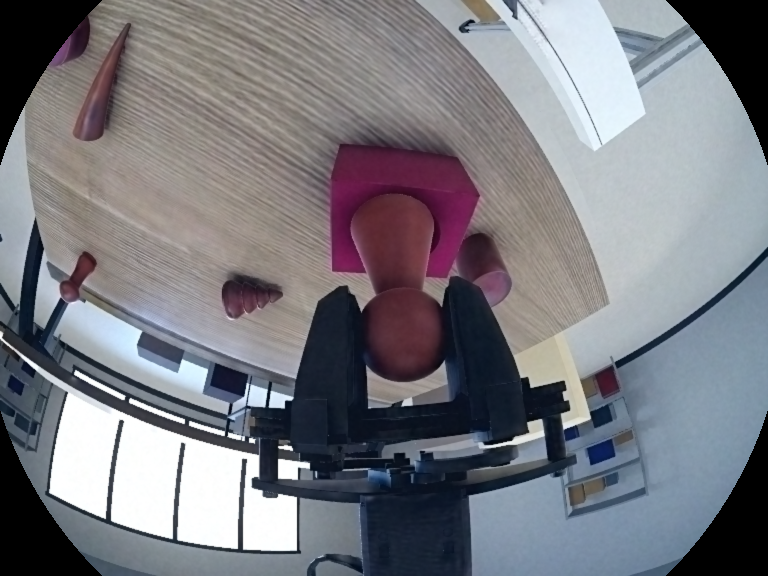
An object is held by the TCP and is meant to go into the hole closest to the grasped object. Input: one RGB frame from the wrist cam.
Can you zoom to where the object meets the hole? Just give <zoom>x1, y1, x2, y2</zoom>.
<zoom>270, 130, 560, 420</zoom>
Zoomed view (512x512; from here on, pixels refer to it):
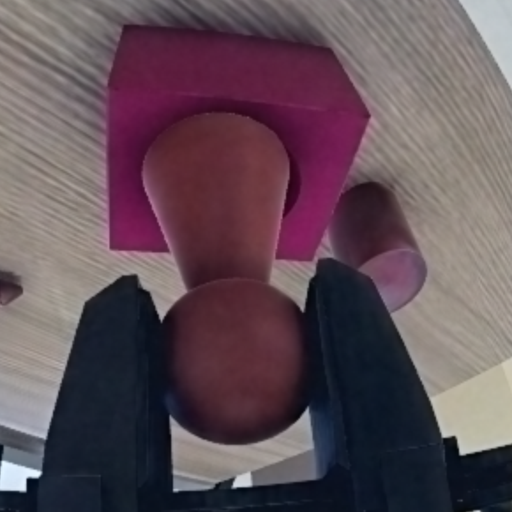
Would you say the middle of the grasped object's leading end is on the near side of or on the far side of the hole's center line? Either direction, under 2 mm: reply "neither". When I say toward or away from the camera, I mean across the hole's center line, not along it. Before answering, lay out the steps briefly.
Leading end at (216, 172), hole at (229, 189)
Gap along the axis ≈ 2.5 mm
Pushed straight in, it lands at (215, 166)
Its miss has a component of 23.4 px to the near side
Scale that way ≈ 2.82 px/mm
Offset = 23.4 / 2.82 = 8.3 mm
Final answer: near side
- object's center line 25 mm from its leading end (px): (222, 241)
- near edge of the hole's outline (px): (223, 128)
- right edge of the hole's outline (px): (301, 182)
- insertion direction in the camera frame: [-0.03, -0.77, 0.64]
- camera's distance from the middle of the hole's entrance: 13.8 cm
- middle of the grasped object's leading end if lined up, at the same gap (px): (230, 194)
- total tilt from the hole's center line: 1 deg
